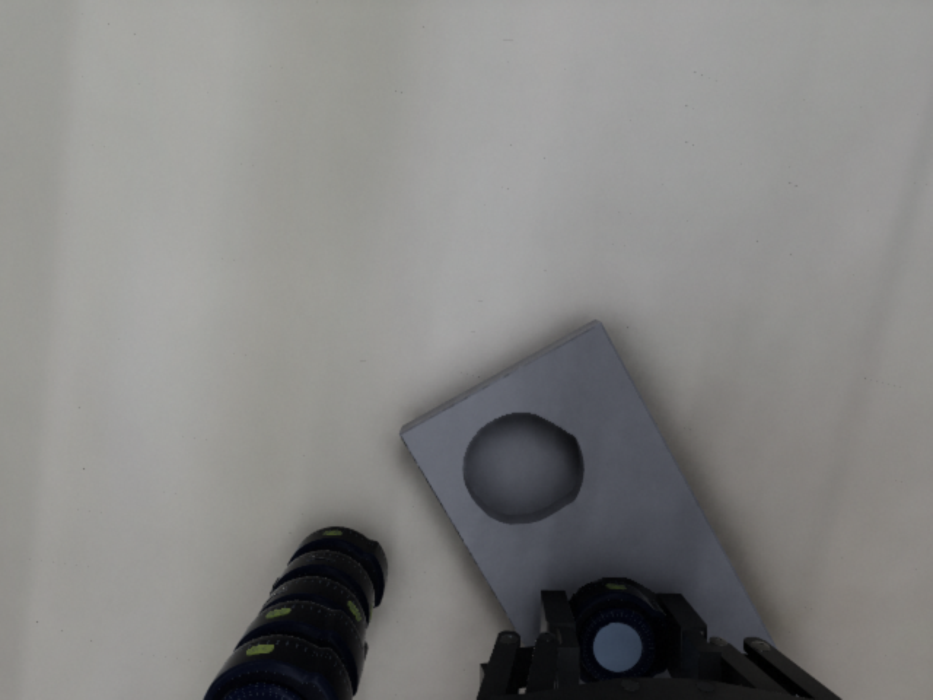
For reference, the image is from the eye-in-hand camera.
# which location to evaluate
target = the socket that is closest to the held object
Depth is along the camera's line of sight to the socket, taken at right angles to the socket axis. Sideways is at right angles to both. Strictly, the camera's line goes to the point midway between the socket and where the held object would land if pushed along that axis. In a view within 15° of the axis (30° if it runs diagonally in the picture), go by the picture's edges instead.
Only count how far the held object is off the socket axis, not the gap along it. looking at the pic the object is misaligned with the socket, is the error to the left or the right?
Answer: to the left
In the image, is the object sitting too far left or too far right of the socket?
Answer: Left
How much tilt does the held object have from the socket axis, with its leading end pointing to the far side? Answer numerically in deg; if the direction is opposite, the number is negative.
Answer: 7
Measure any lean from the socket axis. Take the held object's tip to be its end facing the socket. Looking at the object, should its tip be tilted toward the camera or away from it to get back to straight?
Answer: toward
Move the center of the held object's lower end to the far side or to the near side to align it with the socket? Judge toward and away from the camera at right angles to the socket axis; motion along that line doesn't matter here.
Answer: far side
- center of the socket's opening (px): [615, 629]
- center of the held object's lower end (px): [611, 627]
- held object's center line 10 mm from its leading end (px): [619, 643]
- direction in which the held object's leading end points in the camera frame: [0.02, 0.00, 1.00]
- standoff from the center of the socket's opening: 3.3 mm
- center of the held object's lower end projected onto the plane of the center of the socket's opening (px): [609, 621]
